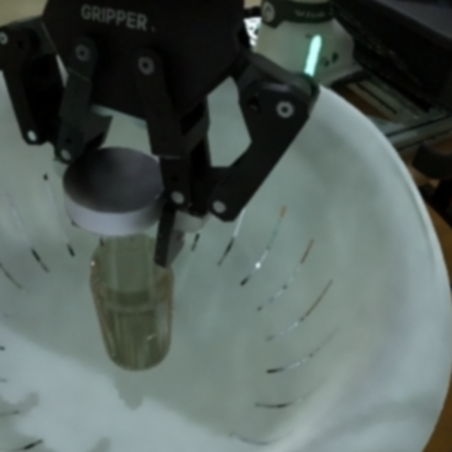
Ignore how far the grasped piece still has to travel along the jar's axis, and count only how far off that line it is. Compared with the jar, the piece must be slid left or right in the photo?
Right
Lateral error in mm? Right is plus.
-4.0 mm
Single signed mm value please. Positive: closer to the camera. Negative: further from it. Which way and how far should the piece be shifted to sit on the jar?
8.1
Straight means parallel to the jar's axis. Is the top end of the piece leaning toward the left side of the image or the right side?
Right side
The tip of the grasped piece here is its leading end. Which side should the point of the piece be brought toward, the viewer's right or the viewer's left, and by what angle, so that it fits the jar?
The viewer's right, 4°
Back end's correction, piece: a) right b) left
b
